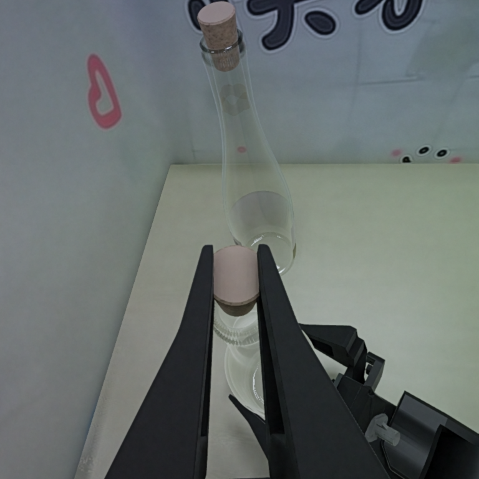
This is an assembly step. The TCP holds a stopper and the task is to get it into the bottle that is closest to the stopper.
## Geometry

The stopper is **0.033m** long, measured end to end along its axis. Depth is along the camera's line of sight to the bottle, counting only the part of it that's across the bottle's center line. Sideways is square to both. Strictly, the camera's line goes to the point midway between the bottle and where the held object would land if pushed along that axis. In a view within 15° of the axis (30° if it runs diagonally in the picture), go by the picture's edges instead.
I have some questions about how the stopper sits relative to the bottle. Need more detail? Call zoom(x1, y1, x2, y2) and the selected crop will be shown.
zoom(190, 240, 300, 350)
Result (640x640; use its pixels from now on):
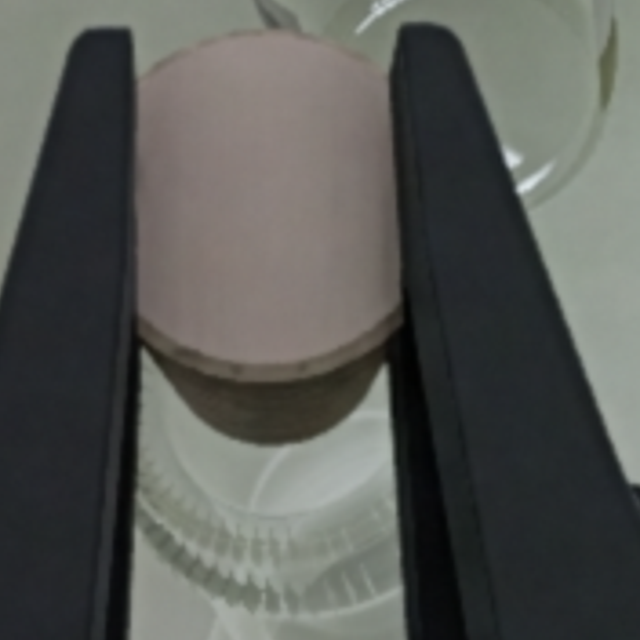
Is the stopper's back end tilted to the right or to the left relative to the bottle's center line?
Right
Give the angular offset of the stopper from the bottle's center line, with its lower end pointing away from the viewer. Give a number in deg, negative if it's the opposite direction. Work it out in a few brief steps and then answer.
If it were straight, the stopper would be seen about 22° from end-on
It's seen about 15° from end-on
Its back end leans 22 - 15 = 7° toward the viewer, so its lower end points away from the viewer
Answer: 7
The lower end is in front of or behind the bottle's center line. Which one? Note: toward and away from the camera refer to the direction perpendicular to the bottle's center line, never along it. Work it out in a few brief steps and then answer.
Lower end at x=273, y=338, bottle at x=278, y=371
Gap along the axis ≈ 2.2 mm
Pushed straight in, it lands at x=278, y=348
Its miss has a component of 21.0 px away from the viewer
Scale that way ≈ 12.31 px/mm
Offset = 21.0 / 12.31 = 1.7 mm
Answer: Behind
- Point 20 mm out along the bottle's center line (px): x=227, y=277
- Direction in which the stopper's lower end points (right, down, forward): [0.01, 0.42, 0.91]
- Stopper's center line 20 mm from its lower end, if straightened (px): x=221, y=239
